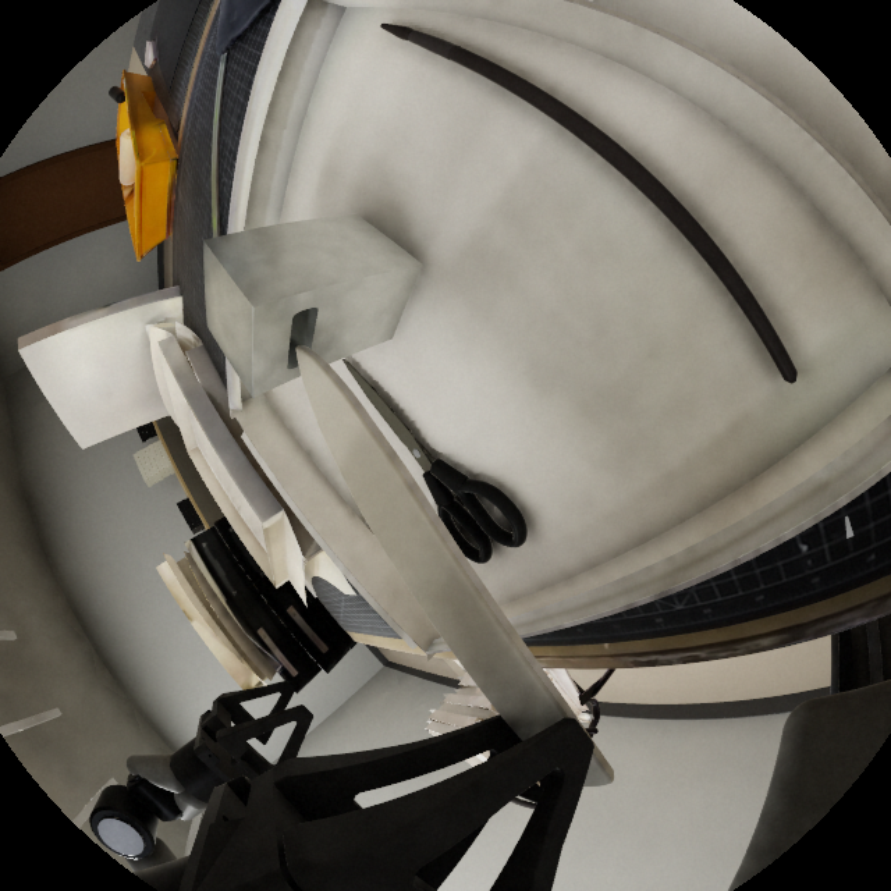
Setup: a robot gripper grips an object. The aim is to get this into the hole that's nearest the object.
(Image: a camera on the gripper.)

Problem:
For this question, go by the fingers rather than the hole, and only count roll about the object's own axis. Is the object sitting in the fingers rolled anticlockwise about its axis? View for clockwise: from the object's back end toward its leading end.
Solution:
no

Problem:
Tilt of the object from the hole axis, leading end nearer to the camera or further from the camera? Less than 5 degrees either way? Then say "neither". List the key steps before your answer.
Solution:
If it were straight, the object would be seen about 54° from end-on
It's seen about 53° from end-on
Its back end leans 54 - 53 = 1° nearer to the camera, so its leading end points further from the camera
Answer: neither

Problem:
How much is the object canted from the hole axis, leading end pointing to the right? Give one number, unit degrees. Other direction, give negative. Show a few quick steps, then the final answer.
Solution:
Leading end at (300,345)
50 mm back along its center line: (366,465)
If it were straight, that would be at (389,449)
The difference has a component of 27.5 px to the left
At about 3.32 px/mm, that's 27.5 / 3.32 = 8.3 mm
Its back end leans asin(8.3 / 50) = 10° that way, so its leading end points to the right
Answer: 10

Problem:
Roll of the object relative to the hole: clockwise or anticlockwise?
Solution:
clockwise
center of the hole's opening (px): (301,339)
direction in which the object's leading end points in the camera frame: [-0.54, -0.81, 0.21]
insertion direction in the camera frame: [-0.68, -0.72, 0.16]
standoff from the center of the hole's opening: 0.4 mm
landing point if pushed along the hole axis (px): (299,345)
